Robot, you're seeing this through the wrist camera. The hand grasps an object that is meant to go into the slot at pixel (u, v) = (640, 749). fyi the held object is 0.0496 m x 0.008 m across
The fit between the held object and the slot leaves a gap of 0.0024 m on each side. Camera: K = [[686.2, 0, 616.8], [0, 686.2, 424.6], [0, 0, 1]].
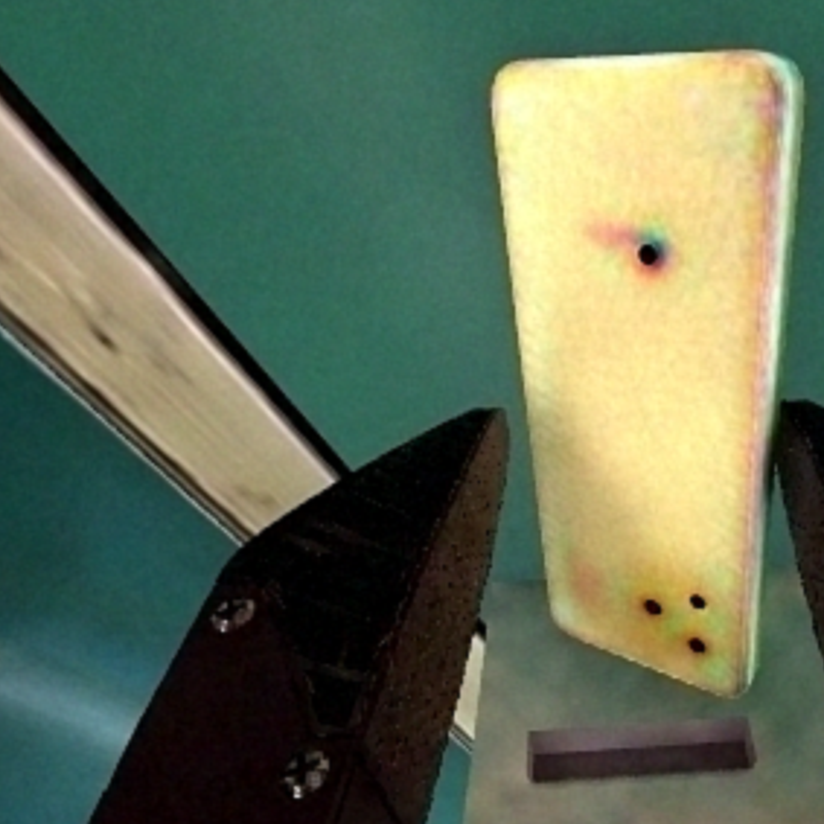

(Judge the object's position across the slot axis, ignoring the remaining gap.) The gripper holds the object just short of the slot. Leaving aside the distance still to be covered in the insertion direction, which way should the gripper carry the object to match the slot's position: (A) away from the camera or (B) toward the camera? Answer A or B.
B
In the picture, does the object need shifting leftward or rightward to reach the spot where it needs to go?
It needs shifting leftward.
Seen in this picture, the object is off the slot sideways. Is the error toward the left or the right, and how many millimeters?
Toward the right, 2.4 mm
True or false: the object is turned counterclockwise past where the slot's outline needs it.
False
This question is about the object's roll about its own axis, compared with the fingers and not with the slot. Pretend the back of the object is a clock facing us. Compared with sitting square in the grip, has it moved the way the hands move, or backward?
It has moved the way the hands move, 28°.
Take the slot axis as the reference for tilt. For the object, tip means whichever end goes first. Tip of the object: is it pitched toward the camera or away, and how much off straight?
Toward, 9°
